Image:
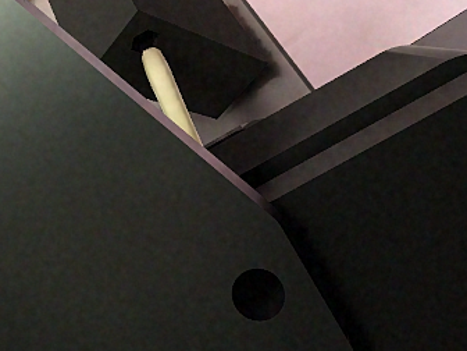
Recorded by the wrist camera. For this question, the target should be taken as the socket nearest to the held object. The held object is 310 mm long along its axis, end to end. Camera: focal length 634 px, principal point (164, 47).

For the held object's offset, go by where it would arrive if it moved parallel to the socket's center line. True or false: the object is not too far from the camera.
False
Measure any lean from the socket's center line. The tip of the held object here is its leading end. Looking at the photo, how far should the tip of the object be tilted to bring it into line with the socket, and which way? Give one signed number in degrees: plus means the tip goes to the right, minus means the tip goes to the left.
-4°
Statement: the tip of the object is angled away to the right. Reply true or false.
true
